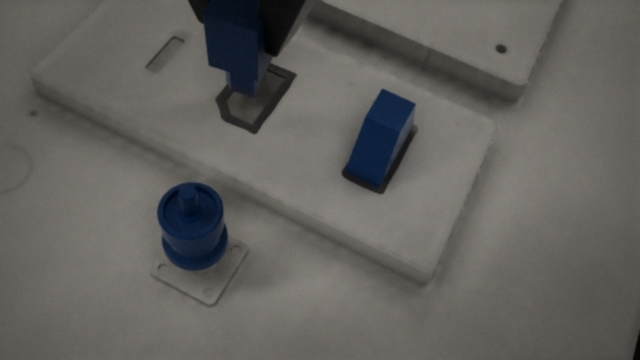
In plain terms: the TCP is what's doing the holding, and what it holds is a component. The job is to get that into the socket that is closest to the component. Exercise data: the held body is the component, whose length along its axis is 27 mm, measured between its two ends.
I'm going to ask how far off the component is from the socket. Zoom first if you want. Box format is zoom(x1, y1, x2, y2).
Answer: zoom(160, 0, 360, 200)
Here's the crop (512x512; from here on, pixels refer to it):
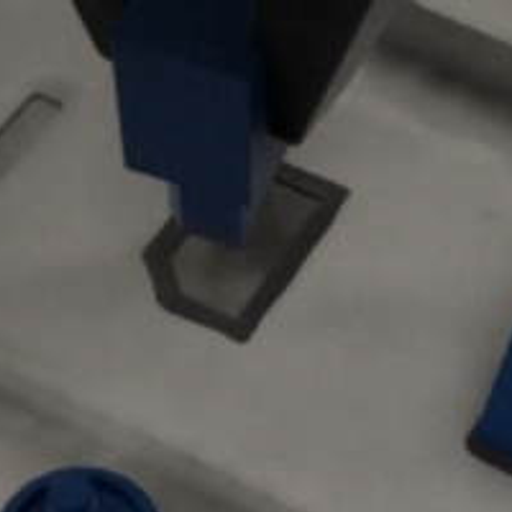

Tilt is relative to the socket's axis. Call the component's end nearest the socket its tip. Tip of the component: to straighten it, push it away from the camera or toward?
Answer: Toward

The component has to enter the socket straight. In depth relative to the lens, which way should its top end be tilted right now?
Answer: Away from the lens

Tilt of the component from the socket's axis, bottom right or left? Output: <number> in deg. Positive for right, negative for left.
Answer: 1

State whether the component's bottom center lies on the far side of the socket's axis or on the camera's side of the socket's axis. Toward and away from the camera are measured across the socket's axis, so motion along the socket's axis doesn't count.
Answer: Camera's side

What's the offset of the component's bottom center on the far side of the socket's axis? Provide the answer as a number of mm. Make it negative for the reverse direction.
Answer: -2.6

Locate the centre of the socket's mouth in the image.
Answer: [238, 237]

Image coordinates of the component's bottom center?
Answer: [232, 172]

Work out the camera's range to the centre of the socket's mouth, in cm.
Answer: 17.0 cm

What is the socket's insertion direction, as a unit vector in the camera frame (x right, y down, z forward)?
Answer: [-0.09, 0.51, 0.85]

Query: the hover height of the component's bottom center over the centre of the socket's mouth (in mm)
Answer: 13.3 mm

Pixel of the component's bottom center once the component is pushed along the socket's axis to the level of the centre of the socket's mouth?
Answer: [233, 257]

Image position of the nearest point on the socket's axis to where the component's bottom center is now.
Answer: [238, 151]
